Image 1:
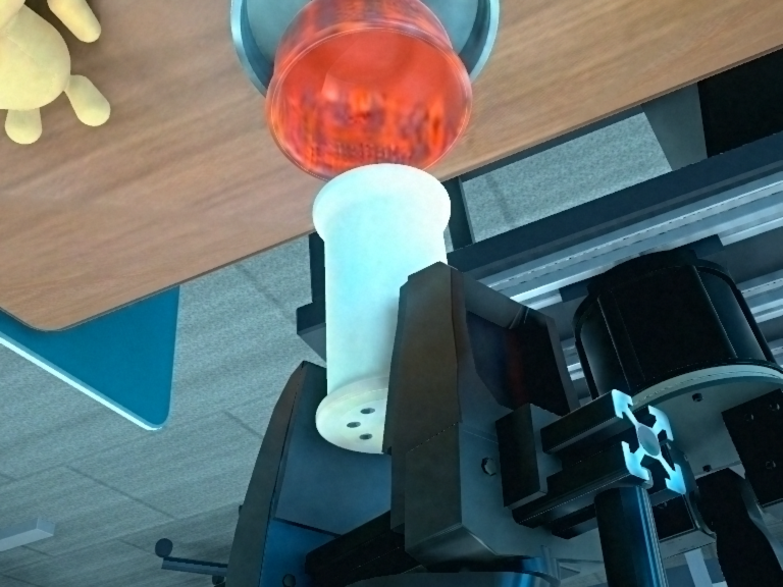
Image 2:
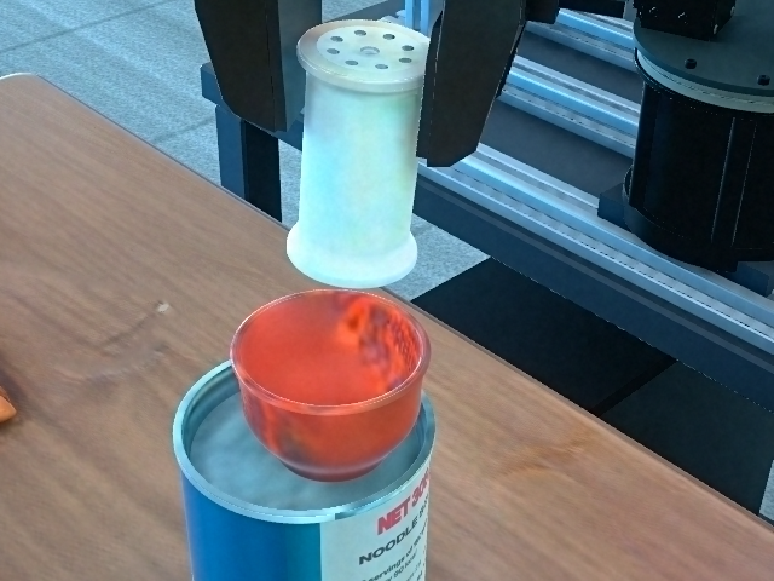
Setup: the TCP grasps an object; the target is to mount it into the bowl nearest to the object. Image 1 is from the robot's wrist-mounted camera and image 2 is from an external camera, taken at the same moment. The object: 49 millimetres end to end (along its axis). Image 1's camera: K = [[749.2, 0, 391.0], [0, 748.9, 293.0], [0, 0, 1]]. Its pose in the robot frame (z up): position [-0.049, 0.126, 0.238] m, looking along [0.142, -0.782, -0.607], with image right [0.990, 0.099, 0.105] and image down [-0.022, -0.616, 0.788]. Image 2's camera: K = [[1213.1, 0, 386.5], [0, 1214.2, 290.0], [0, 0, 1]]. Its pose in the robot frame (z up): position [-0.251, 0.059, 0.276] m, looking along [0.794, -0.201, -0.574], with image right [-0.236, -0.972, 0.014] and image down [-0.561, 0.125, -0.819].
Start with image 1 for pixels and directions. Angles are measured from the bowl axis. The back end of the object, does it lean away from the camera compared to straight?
Yes

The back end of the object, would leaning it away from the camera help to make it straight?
No

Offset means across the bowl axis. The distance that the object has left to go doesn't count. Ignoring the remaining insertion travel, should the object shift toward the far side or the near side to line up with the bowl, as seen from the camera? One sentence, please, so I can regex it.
It should shift toward the near side.

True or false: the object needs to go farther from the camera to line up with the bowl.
False

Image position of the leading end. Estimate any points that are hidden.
[381, 210]

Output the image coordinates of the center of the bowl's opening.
[370, 115]

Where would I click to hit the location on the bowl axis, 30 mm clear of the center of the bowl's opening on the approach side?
[383, 209]

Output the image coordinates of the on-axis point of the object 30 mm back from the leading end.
[391, 331]

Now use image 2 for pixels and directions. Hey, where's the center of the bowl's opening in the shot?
[330, 345]

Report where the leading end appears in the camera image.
[352, 251]

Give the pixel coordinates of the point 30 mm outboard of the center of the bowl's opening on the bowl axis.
[329, 237]

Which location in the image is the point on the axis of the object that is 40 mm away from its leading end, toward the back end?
[366, 89]

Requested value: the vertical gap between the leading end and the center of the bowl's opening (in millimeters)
25.2 mm

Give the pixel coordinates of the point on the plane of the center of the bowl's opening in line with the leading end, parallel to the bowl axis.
[352, 340]

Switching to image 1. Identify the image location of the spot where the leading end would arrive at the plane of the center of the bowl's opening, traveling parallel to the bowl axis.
[371, 133]

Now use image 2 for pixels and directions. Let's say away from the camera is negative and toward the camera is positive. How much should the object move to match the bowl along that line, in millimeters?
+1.6 mm
